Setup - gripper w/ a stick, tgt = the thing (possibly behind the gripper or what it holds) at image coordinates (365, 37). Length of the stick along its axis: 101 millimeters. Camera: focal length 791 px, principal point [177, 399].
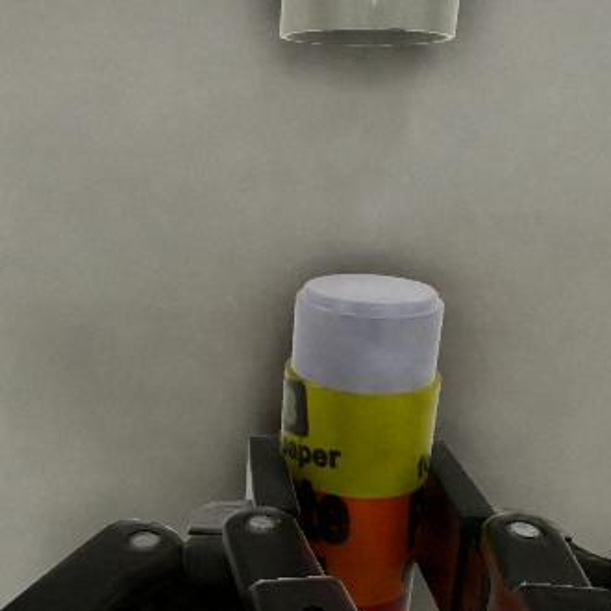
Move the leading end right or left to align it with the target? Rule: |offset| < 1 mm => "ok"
Left

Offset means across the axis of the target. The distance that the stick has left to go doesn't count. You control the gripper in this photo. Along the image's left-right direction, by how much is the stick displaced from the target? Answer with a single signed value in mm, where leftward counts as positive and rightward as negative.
-5 mm

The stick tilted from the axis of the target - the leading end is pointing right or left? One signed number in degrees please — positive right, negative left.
-0.4

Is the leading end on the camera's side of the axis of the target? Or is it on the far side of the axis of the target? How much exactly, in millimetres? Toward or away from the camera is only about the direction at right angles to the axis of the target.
Unclear from this view: probably between 9 mm to the camera's side and 4 mm to the far side. I'd look again from closer, or from another side.

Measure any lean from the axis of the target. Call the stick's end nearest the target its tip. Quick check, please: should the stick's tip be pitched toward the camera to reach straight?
No

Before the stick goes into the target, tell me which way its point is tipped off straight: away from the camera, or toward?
Toward

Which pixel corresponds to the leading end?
[370, 287]

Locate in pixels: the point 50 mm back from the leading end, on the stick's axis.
[346, 523]

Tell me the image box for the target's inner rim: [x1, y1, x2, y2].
[285, 29, 448, 45]

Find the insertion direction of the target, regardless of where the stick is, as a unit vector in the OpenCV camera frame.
[0.02, -0.94, -0.33]

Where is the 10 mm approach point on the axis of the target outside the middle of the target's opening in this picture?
[359, 100]

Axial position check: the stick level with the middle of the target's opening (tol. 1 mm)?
No

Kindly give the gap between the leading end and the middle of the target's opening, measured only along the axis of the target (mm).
42 mm

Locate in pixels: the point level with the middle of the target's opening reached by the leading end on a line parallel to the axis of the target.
[396, 36]
